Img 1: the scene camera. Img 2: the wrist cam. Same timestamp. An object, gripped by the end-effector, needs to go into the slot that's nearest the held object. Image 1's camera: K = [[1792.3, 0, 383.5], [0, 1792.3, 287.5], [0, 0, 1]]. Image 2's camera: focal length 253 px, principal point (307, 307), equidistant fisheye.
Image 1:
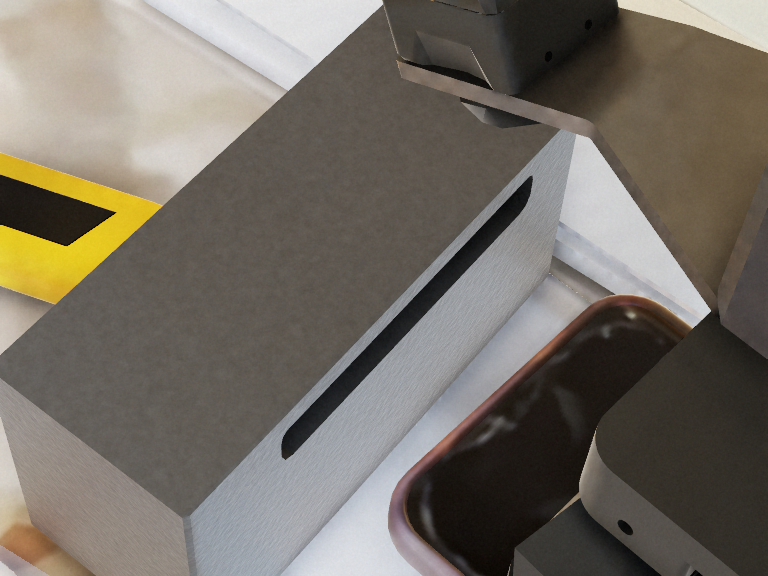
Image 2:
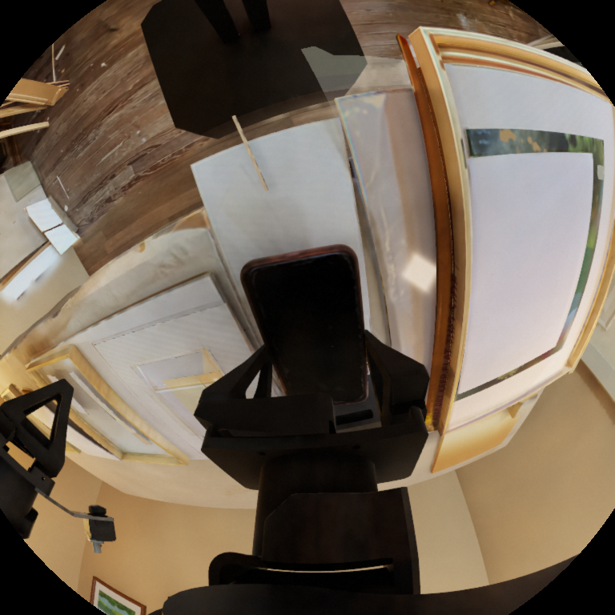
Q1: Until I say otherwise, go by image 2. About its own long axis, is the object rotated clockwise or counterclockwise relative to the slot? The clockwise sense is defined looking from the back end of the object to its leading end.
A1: clockwise

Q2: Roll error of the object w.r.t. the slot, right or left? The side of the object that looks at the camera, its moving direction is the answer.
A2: left

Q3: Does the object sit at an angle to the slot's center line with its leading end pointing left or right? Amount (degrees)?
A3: left, 5°

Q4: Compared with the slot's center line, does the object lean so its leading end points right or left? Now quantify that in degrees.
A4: left, 5°

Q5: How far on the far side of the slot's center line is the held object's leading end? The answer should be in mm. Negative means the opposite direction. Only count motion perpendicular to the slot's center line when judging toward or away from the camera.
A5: +8.7
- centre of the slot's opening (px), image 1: (412, 313)
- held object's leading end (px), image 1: (496, 394)
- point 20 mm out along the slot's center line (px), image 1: (498, 371)
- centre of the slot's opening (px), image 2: (335, 421)
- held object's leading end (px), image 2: (329, 403)
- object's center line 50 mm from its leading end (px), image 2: (321, 369)
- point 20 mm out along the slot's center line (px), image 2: (331, 410)
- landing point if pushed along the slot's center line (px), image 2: (333, 413)
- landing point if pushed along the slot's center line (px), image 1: (412, 336)

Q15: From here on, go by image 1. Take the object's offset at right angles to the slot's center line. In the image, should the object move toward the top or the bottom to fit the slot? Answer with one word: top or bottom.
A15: top

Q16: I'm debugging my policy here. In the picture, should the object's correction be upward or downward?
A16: Upward
